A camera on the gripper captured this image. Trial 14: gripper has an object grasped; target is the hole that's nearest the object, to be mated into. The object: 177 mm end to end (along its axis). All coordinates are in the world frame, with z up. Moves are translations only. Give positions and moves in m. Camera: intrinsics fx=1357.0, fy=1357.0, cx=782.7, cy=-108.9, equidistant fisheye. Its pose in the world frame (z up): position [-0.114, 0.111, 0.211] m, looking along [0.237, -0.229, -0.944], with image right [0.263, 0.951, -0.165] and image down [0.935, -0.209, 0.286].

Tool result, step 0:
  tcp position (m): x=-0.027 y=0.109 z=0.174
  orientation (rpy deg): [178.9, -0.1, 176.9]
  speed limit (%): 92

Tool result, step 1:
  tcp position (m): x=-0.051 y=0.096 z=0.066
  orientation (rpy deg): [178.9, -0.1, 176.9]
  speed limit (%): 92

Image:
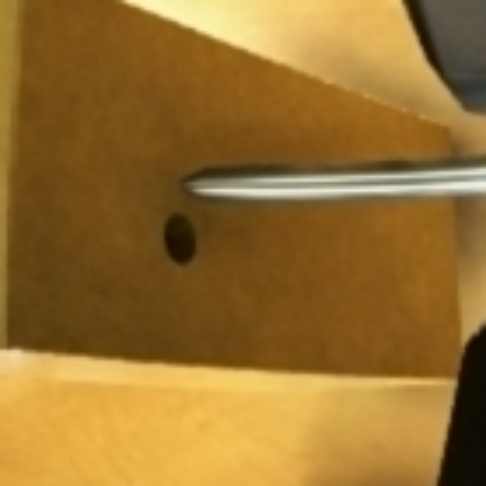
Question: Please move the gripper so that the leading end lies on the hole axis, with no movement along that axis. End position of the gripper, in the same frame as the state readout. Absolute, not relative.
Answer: x=-0.045 y=0.096 z=0.069

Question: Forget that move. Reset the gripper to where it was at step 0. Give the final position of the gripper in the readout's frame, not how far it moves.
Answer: x=-0.027 y=0.109 z=0.174
